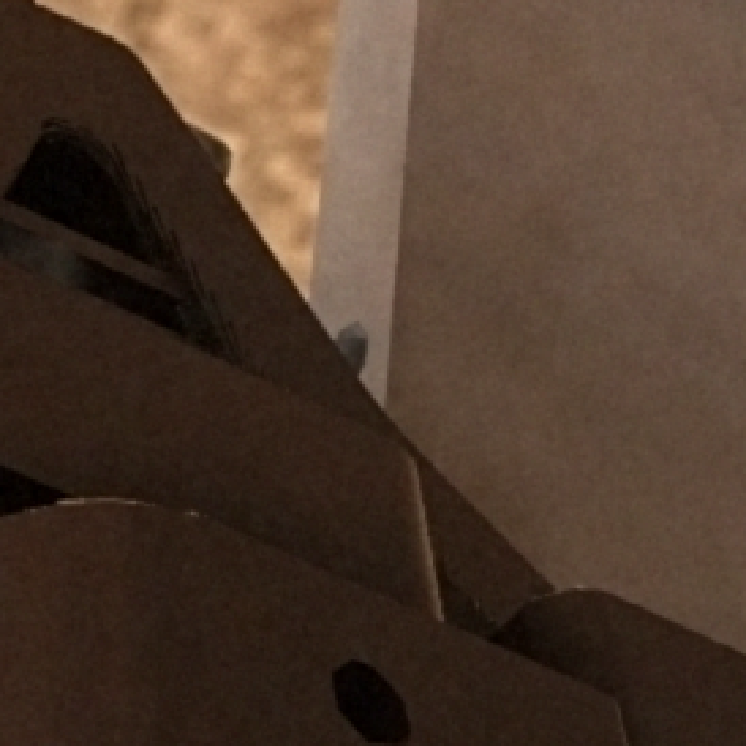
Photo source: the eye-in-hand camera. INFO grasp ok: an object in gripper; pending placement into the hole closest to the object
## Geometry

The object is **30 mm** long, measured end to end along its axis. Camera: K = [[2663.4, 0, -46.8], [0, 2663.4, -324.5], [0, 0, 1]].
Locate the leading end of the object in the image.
(216, 175)
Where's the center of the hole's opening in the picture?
(345, 359)
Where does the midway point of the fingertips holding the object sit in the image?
(10, 43)
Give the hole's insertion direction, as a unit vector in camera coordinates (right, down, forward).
[0.88, 0.40, 0.26]
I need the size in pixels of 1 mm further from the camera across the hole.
7.2
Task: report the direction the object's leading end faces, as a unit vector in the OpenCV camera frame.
[0.85, 0.48, 0.23]
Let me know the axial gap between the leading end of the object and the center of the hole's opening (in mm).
14.6
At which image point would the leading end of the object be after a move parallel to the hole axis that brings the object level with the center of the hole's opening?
(402, 252)
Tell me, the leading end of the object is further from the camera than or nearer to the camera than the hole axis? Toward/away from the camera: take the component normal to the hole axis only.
nearer
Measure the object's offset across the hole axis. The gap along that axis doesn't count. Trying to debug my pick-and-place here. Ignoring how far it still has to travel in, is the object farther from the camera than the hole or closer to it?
Closer
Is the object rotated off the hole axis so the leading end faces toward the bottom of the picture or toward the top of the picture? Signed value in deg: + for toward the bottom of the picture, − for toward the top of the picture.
5
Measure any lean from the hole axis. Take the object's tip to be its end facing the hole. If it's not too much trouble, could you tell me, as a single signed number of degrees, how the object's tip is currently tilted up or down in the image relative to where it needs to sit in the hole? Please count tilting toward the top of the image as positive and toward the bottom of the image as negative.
-5°
